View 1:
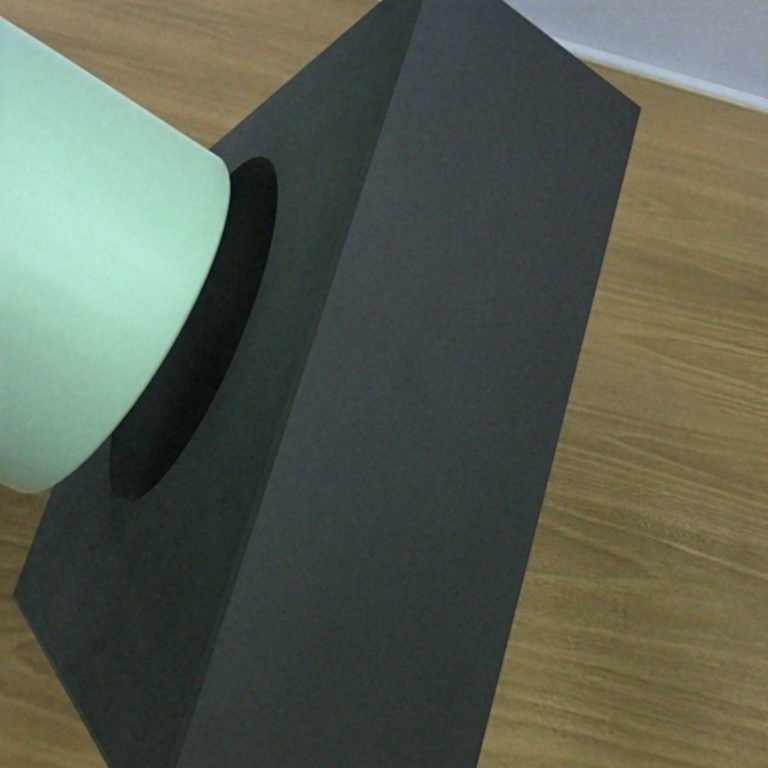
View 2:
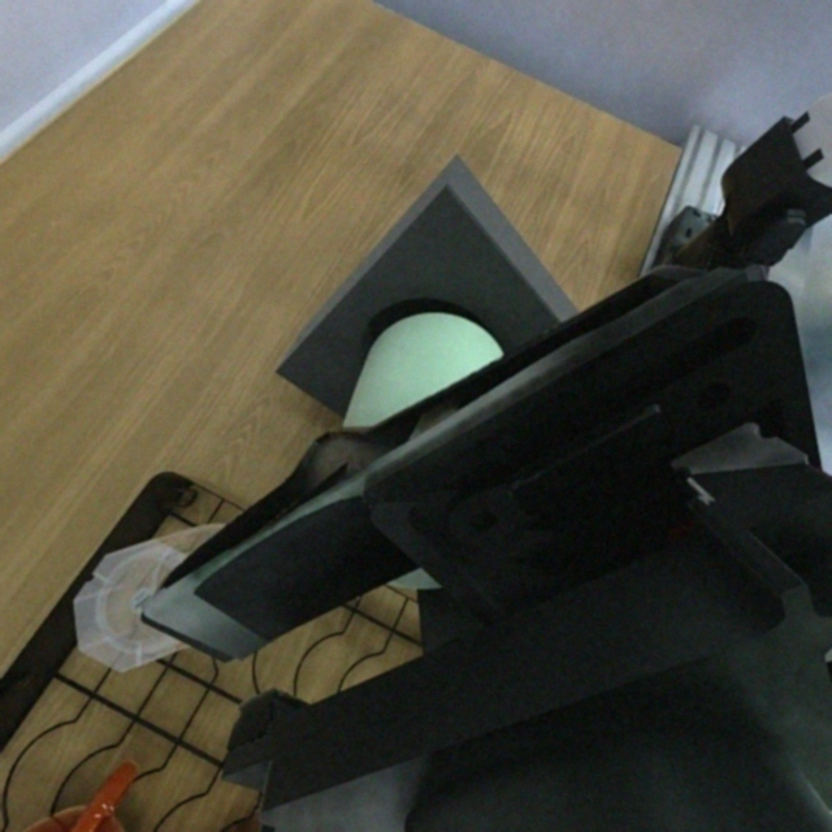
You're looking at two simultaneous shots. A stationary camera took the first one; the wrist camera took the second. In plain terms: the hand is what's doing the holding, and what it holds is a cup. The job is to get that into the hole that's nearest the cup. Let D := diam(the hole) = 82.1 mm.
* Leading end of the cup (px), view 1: (114, 316)
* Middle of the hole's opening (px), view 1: (184, 324)
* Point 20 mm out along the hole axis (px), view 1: (96, 288)
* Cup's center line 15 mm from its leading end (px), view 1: (46, 278)
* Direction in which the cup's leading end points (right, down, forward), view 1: [0.71, 0.44, 0.55]
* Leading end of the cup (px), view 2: (434, 380)
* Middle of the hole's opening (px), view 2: (426, 362)
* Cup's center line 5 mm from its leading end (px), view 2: (433, 385)
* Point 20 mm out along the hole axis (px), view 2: (422, 385)
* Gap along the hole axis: 15.2 mm
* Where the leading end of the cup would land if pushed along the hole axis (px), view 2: (437, 363)
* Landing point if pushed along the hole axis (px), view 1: (183, 343)

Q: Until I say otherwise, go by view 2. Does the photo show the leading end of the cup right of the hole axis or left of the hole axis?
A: Right

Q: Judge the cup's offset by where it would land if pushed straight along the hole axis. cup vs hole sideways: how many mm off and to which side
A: 6.5 mm, right

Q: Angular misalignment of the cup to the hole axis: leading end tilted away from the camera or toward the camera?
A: Away

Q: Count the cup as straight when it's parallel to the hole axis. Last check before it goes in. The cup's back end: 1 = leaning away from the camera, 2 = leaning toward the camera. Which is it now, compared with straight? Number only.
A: 2

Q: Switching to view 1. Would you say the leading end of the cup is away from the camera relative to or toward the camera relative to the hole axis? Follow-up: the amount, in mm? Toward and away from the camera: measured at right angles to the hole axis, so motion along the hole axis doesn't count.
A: Toward, 5.1 mm

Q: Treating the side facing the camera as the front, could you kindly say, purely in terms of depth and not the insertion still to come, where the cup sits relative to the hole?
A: In front of it
